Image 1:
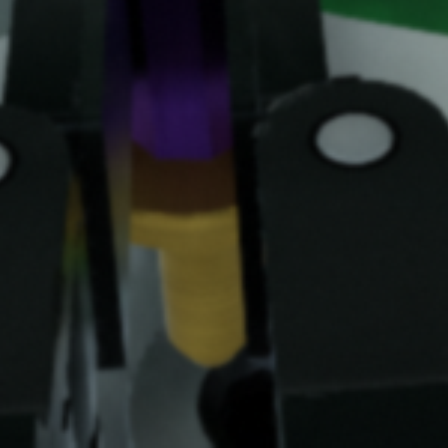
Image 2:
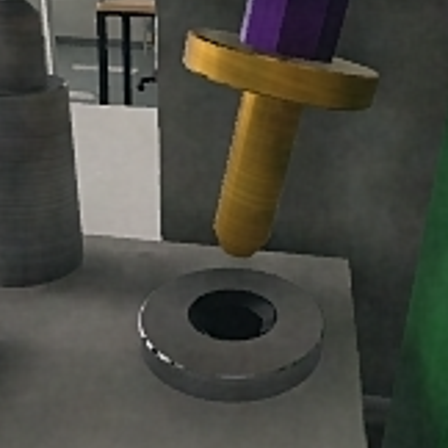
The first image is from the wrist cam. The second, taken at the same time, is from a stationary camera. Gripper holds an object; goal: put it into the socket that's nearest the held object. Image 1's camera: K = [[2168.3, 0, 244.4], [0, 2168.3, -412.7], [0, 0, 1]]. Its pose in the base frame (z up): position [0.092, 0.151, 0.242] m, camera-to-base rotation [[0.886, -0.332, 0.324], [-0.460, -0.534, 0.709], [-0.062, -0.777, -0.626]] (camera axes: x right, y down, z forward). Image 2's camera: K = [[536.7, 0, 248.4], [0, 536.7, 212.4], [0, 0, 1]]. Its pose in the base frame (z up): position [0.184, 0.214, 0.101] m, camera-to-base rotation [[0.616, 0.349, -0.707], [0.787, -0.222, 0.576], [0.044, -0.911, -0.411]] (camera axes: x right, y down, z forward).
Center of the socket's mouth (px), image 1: (264, 402)
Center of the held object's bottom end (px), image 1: (212, 346)
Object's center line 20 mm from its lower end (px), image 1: (197, 183)
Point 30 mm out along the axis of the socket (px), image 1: (244, 209)
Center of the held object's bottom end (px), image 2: (237, 250)
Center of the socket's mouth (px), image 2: (232, 313)
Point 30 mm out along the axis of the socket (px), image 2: (240, 101)
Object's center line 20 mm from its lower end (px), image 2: (270, 114)
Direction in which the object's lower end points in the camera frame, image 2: [-0.22, 0.90, 0.37]
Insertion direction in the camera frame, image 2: [-0.04, 0.91, 0.41]
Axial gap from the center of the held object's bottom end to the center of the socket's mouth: 8 mm
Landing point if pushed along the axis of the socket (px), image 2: (235, 295)
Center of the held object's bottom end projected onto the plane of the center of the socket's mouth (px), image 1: (218, 392)
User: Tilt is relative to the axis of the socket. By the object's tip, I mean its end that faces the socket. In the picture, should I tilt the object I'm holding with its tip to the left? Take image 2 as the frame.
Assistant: No
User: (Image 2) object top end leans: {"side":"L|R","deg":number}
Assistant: {"side":"R","deg":10.1}
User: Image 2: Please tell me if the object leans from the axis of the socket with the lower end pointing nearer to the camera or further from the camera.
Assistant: Nearer
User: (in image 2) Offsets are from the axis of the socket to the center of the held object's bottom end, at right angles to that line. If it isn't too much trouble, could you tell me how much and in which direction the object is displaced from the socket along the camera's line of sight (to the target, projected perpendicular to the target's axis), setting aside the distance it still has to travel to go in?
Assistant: 4 mm away from the camera
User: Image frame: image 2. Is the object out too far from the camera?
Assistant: Yes
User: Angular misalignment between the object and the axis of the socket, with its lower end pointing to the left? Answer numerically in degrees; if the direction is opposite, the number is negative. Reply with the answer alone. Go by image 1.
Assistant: 1.3
